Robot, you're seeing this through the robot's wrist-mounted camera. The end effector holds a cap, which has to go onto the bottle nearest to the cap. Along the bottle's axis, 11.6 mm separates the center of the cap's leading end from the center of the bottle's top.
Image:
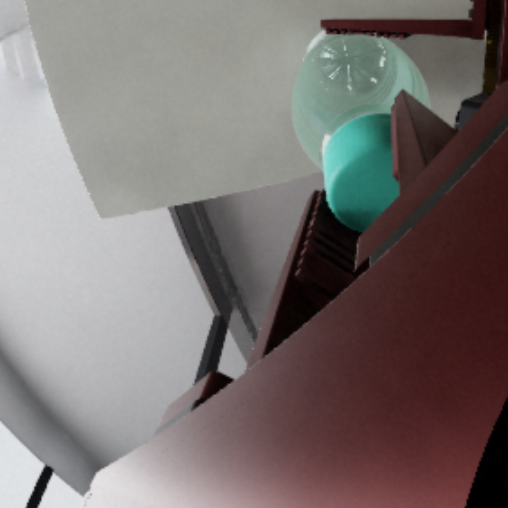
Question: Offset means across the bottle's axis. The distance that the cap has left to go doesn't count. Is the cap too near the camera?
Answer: Yes

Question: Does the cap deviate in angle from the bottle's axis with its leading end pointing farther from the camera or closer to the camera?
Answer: closer

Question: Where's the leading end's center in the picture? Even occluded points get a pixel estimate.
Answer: (377, 160)

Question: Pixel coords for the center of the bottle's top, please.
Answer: (372, 152)

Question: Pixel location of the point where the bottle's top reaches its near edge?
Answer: (359, 105)

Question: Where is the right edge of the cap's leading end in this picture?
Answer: (429, 146)

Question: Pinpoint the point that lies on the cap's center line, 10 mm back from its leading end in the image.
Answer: (382, 179)

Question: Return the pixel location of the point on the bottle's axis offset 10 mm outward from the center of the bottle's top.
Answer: (375, 164)

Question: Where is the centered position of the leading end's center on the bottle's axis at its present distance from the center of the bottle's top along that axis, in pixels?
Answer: (376, 166)

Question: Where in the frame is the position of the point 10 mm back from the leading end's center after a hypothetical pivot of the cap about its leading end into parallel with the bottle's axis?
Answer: (381, 173)

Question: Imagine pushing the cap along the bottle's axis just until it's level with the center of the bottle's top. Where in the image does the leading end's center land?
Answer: (373, 147)

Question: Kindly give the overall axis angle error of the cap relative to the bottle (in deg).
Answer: 11
